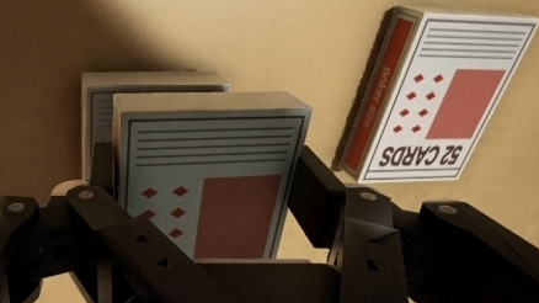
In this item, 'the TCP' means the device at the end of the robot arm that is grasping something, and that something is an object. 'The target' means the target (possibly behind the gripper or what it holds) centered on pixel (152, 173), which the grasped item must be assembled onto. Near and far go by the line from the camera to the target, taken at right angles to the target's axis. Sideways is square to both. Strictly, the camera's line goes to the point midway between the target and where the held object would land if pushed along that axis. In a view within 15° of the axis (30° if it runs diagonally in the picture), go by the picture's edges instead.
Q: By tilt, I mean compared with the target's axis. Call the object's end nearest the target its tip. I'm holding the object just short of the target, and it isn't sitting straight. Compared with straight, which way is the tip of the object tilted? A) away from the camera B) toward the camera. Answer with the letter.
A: A
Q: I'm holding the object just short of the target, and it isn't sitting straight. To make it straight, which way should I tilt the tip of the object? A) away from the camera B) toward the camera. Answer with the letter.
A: B
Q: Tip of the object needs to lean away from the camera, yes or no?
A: No
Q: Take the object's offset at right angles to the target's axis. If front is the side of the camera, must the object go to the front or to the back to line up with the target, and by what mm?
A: To the back, 5.5 mm.
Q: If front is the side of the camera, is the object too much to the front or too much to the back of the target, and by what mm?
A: Too much to the front, 5.5 mm.
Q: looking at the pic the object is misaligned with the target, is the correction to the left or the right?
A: to the left
